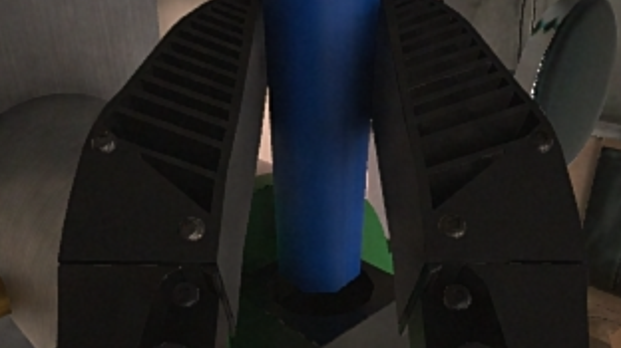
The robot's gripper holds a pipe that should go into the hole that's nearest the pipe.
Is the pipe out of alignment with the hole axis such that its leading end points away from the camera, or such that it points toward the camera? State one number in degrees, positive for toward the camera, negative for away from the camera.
-15

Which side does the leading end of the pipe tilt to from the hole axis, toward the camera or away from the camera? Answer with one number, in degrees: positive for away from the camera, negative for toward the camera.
15

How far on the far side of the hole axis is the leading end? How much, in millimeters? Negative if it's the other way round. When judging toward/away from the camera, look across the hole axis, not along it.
2.6

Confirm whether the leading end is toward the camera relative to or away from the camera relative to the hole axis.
Away
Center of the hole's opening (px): [320, 285]
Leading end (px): [319, 264]
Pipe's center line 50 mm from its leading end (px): [320, 108]
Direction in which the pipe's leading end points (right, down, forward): [0.01, 0.77, 0.63]
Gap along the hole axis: 5.0 mm
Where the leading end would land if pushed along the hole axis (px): [319, 280]
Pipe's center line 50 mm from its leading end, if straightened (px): [321, 87]
